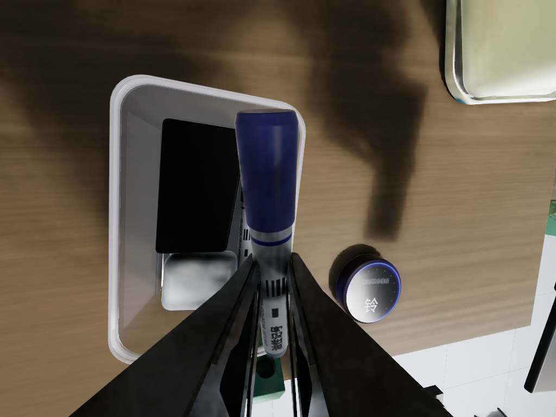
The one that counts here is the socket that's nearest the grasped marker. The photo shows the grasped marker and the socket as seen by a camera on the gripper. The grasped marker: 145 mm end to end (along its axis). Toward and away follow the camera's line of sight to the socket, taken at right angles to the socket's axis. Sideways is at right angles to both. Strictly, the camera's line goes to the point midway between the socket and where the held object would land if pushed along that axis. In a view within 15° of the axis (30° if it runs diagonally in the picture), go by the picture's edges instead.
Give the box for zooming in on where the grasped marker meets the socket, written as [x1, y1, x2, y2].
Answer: [210, 287, 340, 417]
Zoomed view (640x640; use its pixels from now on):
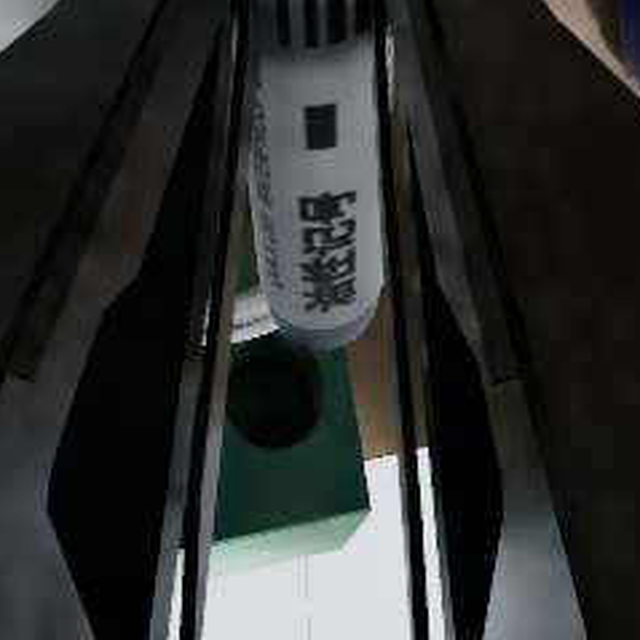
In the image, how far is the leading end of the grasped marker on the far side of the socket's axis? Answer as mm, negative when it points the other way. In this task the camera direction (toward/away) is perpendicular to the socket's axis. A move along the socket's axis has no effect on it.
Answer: -3
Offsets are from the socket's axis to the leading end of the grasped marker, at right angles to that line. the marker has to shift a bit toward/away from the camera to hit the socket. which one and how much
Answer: away, 3 mm
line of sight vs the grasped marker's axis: 23.7°
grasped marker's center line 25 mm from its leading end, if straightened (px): (358, 217)
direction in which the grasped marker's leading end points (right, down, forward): [0.02, 0.86, 0.52]
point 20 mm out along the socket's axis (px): (292, 349)
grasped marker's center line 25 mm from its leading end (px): (318, 196)
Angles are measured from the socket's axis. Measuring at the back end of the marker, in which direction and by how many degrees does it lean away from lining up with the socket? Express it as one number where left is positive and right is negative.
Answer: +12.4°
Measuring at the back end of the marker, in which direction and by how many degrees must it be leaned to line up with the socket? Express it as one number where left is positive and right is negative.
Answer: -12.4°
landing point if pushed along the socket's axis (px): (270, 412)
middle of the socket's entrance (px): (274, 389)
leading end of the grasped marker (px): (323, 294)
